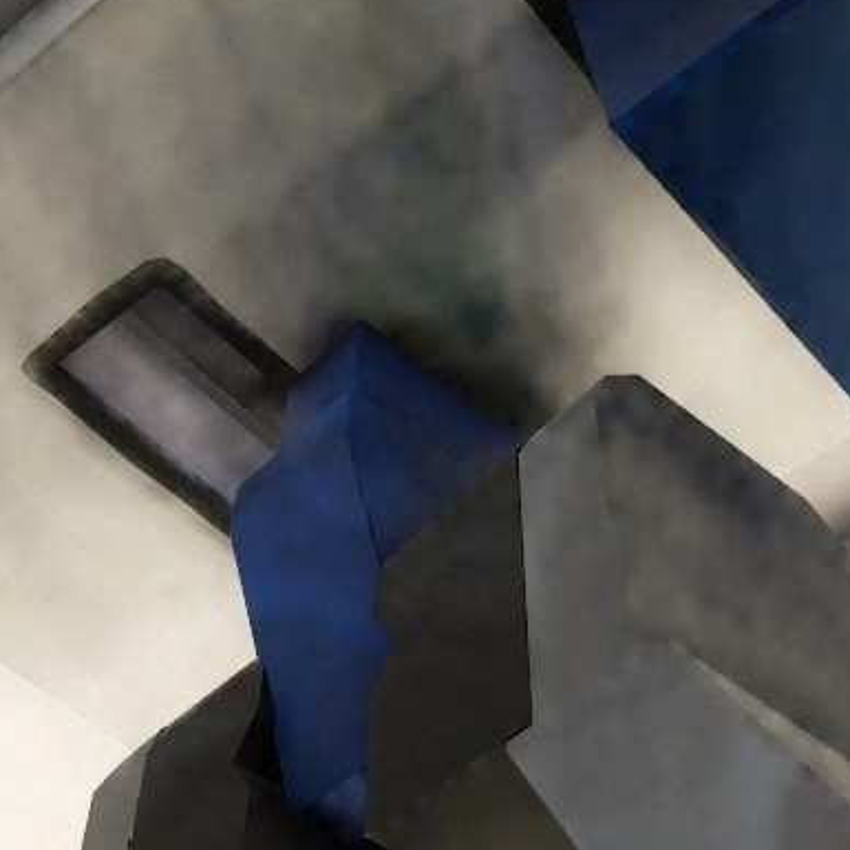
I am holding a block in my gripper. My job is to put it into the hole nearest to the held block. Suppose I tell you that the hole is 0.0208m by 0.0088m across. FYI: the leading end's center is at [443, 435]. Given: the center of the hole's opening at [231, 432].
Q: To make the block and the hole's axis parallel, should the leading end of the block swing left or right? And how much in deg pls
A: left, 4.5 degrees
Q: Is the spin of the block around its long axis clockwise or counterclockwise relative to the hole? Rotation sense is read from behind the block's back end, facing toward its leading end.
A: counterclockwise
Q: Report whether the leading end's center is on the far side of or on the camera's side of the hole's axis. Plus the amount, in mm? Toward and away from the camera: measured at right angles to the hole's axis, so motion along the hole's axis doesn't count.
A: camera's side, 0.2 mm
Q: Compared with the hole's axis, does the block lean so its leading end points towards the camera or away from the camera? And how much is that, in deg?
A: towards, 1.0 degrees
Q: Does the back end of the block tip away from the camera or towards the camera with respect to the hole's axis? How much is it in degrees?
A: away, 1.0 degrees
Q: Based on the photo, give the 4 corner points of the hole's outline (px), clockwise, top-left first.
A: [50, 367], [160, 282], [401, 492], [294, 563]
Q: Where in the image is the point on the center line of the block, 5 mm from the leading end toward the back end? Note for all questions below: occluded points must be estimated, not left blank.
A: [442, 494]
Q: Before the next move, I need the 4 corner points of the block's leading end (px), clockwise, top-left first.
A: [288, 384], [361, 317], [594, 486], [518, 543]
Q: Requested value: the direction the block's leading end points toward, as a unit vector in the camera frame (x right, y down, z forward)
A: [0.06, -0.56, 0.82]
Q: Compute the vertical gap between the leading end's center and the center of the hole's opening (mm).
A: 1.0 mm
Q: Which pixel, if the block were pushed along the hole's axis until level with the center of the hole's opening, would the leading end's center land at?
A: [442, 425]
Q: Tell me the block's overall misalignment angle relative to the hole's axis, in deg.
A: 4.6 degrees
